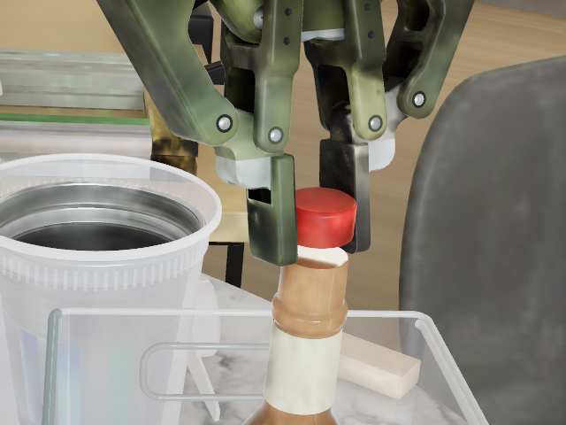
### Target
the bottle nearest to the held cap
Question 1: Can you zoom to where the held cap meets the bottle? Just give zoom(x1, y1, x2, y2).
zoom(250, 180, 380, 310)
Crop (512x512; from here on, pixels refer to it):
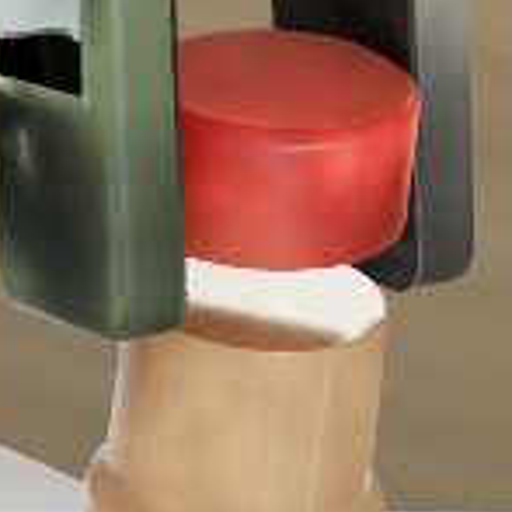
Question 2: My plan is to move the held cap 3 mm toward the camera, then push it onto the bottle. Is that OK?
Not yet. Tilt the held cap's top 3 degrees right, pivoting on its bottom. Then make that move, and push it straight on.
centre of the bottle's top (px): [258, 294]
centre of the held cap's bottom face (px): [264, 211]
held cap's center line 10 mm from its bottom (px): [270, 104]
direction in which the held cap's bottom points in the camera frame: [-0.04, 0.92, 0.38]
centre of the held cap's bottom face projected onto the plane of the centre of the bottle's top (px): [257, 279]
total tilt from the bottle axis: 3 degrees
